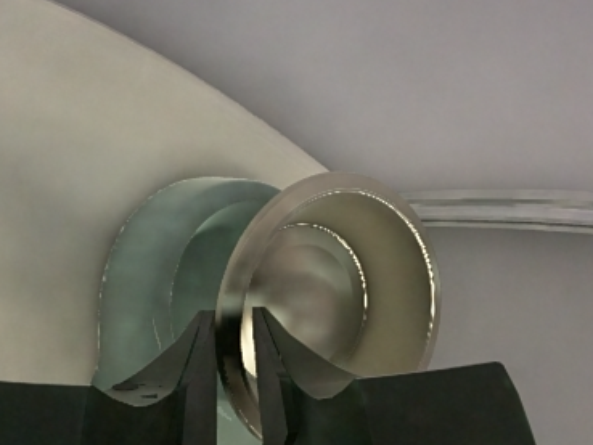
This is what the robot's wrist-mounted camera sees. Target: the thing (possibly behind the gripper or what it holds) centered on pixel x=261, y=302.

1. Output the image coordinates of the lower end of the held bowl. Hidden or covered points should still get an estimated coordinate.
[303, 309]
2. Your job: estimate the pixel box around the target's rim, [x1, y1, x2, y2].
[170, 199, 325, 402]
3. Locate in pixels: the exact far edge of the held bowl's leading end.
[364, 321]
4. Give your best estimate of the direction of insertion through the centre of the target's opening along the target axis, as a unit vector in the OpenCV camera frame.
[-0.65, -0.11, 0.76]
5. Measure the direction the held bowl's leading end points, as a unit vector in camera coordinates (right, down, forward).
[-0.43, -0.11, 0.90]
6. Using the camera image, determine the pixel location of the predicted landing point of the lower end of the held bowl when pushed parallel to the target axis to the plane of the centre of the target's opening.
[262, 302]
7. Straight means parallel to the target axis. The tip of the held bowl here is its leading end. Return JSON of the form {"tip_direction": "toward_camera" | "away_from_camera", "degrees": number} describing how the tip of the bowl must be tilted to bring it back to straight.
{"tip_direction": "toward_camera", "degrees": 15}
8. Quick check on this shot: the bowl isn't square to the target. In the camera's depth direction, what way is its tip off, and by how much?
Away from the camera, 15°
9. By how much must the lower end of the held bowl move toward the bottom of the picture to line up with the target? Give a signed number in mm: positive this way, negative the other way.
0.3
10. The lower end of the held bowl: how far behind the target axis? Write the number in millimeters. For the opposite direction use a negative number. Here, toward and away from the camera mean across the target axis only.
0.8
